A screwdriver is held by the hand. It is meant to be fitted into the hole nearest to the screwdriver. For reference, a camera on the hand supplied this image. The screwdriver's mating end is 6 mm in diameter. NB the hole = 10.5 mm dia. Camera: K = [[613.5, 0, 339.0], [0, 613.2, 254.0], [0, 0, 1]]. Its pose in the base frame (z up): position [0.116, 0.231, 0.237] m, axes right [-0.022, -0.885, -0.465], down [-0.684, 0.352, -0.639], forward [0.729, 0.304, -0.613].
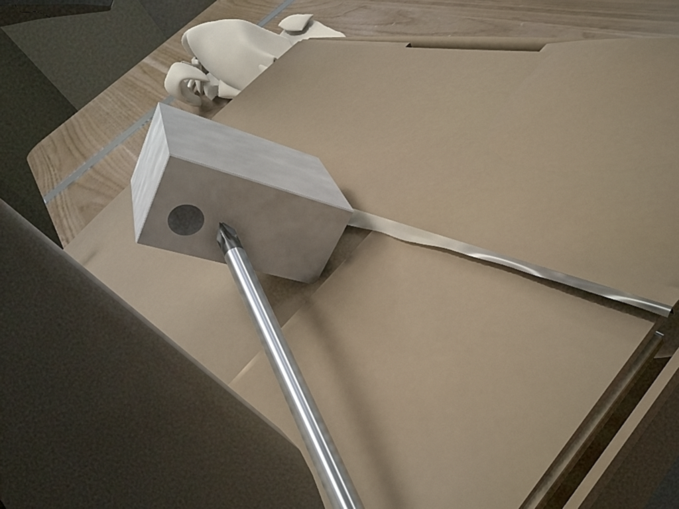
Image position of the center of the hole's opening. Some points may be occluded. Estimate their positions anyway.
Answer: (186, 220)

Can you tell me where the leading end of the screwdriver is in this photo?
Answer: (220, 224)

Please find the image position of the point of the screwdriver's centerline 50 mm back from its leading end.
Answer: (278, 352)

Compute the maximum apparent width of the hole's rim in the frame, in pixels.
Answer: 37 px

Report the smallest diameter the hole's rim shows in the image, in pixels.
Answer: 31 px

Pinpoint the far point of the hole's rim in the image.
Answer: (190, 235)

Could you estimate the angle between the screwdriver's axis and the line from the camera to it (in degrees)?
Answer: 43°

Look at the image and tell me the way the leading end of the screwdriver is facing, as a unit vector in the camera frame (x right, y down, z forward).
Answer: [-0.40, -0.66, 0.63]

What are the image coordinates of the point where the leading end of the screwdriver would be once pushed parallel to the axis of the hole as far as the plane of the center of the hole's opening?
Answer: (219, 219)

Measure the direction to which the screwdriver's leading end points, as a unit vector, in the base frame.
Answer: [0.92, 0.32, 0.22]

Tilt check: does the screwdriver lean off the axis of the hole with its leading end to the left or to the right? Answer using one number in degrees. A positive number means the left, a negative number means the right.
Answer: +5

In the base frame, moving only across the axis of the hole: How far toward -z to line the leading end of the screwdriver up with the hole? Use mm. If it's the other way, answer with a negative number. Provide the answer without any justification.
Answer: -6.1

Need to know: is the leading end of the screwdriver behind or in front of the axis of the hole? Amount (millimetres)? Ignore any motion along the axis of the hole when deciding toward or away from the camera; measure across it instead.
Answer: Behind, 2.5 mm

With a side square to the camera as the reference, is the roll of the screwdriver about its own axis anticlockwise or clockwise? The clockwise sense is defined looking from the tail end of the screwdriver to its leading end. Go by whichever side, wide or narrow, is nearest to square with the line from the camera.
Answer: Clockwise

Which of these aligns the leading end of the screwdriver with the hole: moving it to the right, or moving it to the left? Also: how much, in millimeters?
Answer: Left, 9.5 mm

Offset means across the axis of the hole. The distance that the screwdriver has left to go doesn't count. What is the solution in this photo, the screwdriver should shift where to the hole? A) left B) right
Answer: A

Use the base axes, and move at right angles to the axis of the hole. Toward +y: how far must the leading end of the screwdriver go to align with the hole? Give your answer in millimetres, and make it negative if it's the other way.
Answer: +7.3

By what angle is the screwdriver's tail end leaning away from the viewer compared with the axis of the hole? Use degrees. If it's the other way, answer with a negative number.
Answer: +12
